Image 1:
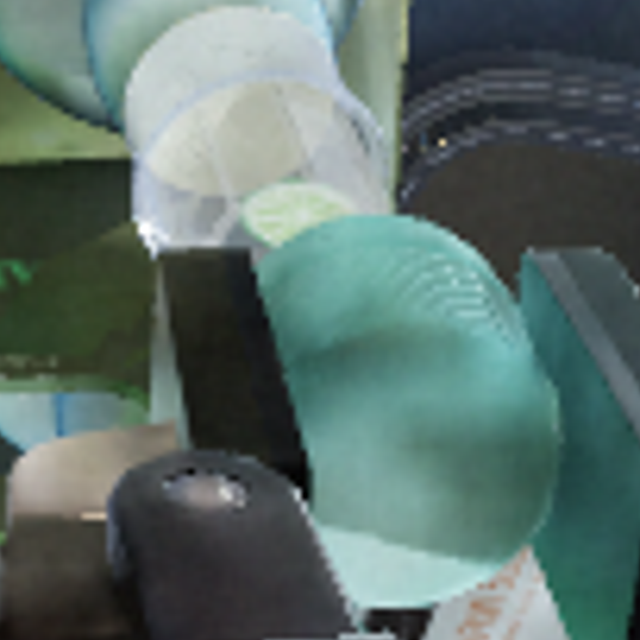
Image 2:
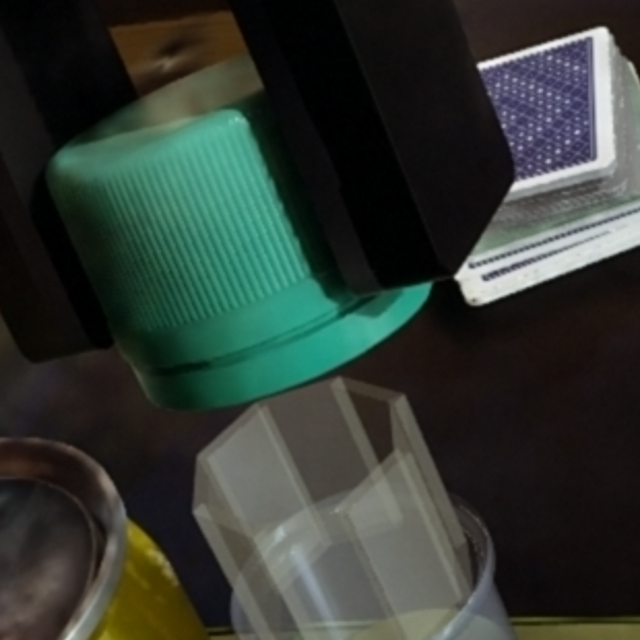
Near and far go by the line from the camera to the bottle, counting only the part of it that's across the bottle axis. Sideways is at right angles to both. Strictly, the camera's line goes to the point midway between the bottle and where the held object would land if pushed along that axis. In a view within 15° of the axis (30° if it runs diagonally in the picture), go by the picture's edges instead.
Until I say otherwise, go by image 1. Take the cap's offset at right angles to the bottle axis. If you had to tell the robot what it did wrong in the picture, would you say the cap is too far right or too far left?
I'd say it's too far right.
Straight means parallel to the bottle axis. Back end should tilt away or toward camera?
away
